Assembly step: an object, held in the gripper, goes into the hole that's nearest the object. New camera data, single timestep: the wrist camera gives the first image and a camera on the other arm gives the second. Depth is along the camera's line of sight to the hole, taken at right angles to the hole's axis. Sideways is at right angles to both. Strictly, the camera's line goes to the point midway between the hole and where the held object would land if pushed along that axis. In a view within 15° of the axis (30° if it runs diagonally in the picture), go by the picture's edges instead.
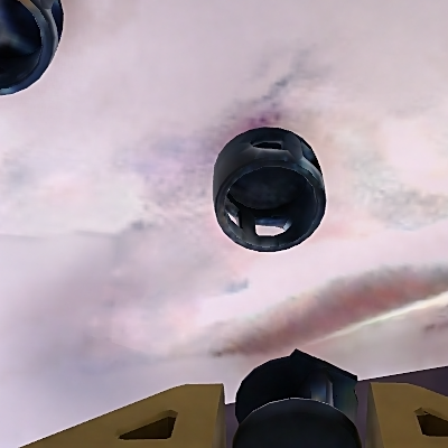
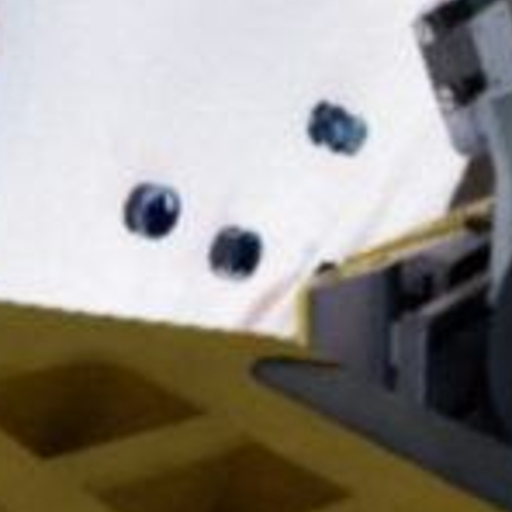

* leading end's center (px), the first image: (296, 402)
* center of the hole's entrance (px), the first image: (271, 207)
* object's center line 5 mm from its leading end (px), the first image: (296, 438)
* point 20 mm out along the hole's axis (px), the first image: (283, 297)
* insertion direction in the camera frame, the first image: [-0.10, -0.43, 0.90]
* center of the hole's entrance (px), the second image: (246, 257)
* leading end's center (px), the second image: (322, 283)
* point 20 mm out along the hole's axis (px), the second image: (288, 269)
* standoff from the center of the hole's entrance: 35.4 mm
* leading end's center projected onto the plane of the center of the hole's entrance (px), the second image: (246, 262)
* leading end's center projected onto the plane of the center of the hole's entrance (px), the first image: (271, 217)
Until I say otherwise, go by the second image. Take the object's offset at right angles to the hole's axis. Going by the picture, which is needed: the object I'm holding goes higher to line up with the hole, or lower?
higher
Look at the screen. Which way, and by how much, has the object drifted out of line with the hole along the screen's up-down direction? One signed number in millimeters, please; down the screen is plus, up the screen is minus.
+1.4 mm
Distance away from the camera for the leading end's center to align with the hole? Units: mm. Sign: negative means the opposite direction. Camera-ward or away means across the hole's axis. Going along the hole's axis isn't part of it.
-0.9
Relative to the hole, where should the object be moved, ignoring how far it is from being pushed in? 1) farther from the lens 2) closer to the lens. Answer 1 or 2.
2
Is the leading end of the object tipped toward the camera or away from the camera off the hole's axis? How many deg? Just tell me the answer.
away, 5°
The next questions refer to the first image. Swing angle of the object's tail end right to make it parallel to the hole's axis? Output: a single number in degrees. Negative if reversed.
5
